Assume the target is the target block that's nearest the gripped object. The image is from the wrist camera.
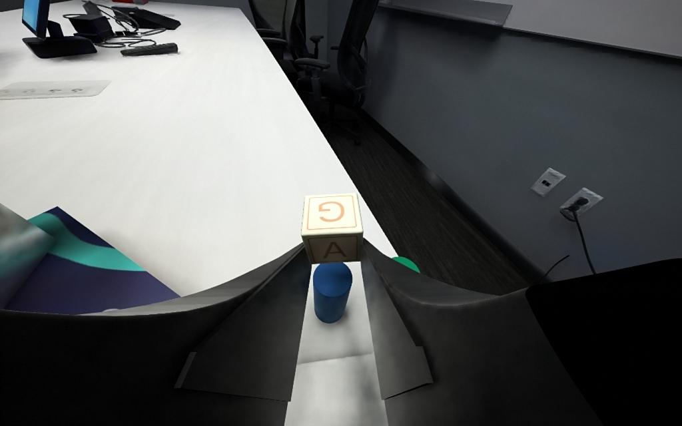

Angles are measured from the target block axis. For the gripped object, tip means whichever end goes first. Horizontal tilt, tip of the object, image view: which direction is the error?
Right
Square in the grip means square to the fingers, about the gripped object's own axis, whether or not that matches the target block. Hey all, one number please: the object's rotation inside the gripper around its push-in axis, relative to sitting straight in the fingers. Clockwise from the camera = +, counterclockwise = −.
-2°
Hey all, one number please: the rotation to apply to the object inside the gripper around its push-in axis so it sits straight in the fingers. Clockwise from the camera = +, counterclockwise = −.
2°
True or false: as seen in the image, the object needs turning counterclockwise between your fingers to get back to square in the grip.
False
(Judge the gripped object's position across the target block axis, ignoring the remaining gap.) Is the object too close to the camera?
No.
